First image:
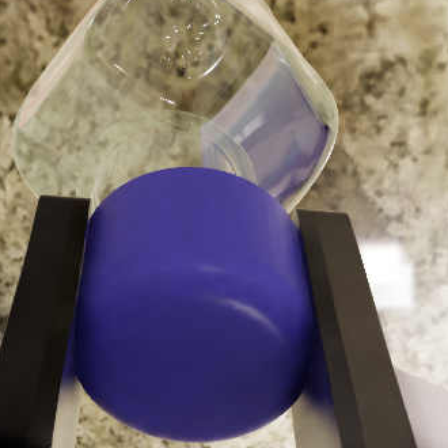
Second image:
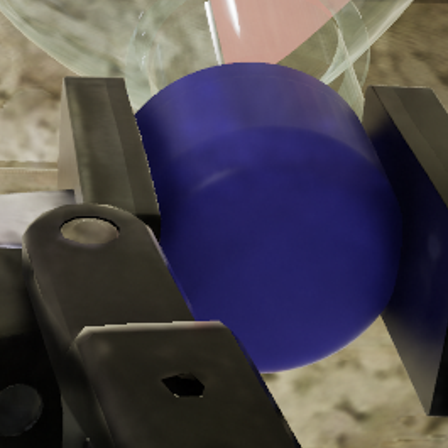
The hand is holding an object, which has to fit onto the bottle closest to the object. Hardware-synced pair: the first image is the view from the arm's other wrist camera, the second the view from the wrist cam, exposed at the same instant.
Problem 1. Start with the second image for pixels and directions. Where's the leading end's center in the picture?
(239,180)
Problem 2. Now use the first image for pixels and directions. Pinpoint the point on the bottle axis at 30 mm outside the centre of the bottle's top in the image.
(154,360)
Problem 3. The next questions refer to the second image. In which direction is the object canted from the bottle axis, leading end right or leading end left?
Left
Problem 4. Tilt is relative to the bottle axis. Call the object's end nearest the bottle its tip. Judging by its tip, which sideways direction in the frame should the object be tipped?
Right
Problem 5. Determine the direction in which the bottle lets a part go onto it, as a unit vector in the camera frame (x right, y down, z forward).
[0.01, -0.60, 0.80]
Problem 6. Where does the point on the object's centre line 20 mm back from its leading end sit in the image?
(269,272)
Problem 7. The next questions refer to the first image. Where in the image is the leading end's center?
(190,256)
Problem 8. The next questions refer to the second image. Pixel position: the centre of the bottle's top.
(263,136)
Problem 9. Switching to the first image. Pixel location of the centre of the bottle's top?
(163,235)
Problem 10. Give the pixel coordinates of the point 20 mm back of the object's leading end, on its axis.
(190,372)
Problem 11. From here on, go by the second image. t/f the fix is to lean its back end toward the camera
false
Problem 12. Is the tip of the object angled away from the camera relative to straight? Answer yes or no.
yes
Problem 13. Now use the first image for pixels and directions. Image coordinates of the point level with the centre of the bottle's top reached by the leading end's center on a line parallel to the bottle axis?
(190,232)
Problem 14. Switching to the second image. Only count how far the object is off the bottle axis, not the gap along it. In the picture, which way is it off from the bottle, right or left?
left
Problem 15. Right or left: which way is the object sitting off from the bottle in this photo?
left
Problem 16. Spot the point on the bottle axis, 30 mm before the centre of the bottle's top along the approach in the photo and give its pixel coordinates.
(309,317)
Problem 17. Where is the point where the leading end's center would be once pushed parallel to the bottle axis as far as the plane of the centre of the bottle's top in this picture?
(230,140)
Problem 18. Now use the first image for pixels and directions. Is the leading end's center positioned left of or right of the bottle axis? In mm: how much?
Right, 4.0 mm
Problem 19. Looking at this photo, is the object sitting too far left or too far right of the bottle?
It's sitting too far right.
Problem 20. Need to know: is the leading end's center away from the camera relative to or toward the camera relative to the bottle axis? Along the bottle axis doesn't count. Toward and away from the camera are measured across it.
Toward
